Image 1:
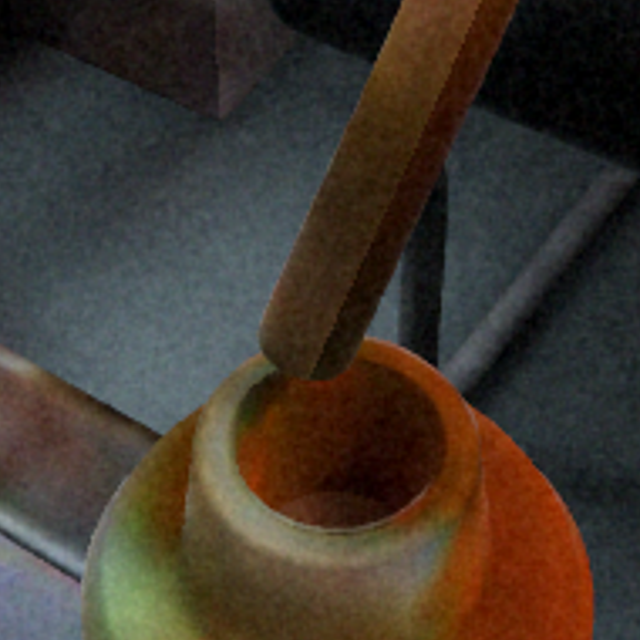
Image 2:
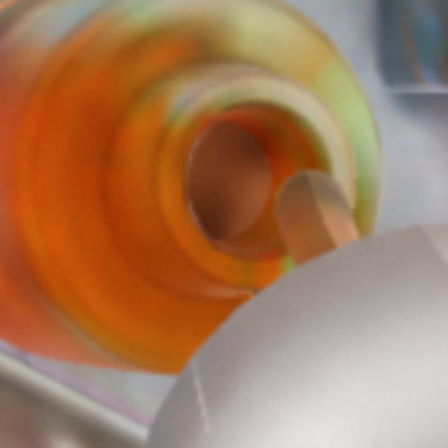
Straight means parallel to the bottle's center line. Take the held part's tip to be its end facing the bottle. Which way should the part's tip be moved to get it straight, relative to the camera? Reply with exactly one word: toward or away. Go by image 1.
away
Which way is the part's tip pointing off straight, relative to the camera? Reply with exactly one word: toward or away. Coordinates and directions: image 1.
toward
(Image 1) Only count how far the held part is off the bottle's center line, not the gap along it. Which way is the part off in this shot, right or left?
It's off to the left.
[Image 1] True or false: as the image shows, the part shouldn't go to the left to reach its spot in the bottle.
True
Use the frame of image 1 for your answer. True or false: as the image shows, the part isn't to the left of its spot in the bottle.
False
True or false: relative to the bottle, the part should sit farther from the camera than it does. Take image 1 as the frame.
False
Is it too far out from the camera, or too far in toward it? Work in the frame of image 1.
Too far out from the camera, 2.2 mm.
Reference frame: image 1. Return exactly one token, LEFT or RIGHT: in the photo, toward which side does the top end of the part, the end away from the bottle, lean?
RIGHT
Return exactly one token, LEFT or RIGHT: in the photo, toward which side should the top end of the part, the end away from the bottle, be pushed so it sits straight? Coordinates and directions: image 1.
LEFT
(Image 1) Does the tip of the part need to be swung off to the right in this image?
Yes.
